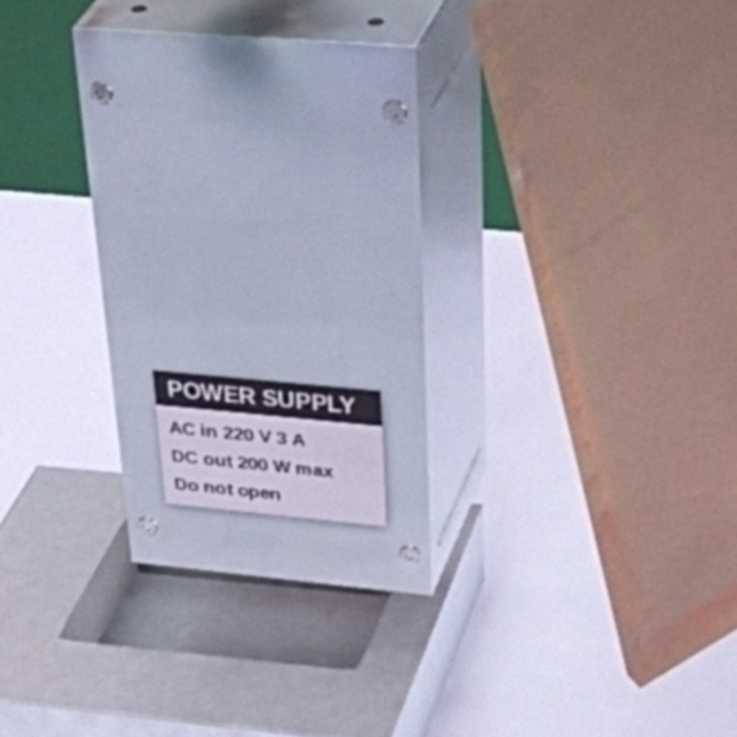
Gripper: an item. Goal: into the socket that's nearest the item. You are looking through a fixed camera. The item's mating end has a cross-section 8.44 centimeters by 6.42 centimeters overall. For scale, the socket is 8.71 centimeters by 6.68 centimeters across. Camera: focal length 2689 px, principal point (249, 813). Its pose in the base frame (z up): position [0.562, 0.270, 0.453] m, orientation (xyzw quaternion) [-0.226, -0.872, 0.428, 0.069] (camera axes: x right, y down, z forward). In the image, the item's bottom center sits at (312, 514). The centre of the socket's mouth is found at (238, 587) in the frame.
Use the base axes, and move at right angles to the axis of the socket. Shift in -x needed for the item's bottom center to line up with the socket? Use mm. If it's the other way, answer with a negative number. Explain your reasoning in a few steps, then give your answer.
Move right ≈ -22.2 mm, along [-0.91, 0.42, 0.00]
Move away from the camera ≈ 10.7 mm, along [-0.42, -0.91, 0.00]
x: -22.2 × -0.91 + 10.7 × -0.42 = 15.7 mm
So: -15.7

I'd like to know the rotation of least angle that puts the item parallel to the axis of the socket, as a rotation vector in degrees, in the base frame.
[0, 0, 0]

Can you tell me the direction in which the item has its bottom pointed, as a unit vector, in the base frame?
[0.01, 0.00, -1.00]

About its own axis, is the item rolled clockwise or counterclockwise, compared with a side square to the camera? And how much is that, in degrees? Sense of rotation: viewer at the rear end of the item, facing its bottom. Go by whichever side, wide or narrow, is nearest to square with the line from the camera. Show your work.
Across its bottom, its midline runs from (168, 499) to (459, 530)
Square to the camera, that would run from (161, 524) to (463, 505)
So it's rolled about 18° clockwise
So: Clockwise, 18°

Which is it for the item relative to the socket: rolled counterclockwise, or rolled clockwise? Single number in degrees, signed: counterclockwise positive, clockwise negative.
-1

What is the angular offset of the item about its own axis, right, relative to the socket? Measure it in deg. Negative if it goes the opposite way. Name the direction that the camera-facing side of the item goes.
-1

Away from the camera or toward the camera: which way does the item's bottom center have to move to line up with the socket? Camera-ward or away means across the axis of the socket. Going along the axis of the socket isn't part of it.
Away

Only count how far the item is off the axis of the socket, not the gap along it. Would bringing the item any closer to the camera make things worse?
Yes

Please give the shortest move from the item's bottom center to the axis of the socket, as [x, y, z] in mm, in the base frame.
[15.6, -19.1, 0.0]

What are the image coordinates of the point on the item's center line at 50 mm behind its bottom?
(302, 353)

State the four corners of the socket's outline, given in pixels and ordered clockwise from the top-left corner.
(128, 511), (414, 537), (358, 671), (55, 639)

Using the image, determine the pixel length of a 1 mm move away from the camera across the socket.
2.0

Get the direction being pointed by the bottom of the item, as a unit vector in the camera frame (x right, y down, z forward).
[0.07, 0.78, 0.62]

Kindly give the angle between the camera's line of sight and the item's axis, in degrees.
58°

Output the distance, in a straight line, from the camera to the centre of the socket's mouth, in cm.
76.6 cm

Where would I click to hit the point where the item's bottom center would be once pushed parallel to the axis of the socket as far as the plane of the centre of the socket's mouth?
(318, 602)

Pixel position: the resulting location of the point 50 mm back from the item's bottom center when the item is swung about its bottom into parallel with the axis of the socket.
(300, 353)

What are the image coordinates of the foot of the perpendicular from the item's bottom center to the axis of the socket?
(230, 500)
